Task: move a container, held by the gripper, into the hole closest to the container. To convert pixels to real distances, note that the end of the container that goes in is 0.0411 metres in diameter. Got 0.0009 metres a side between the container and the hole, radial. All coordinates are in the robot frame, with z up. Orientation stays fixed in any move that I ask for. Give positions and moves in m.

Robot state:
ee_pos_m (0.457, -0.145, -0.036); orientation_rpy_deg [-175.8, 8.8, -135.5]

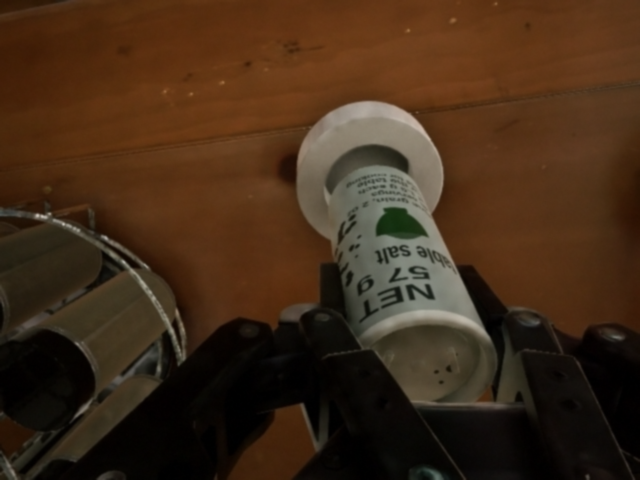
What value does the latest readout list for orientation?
[-175.8, 8.8, -135.5]
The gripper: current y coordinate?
-0.145
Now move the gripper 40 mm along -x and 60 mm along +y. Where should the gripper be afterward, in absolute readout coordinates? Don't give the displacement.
(0.417, -0.085, -0.036)
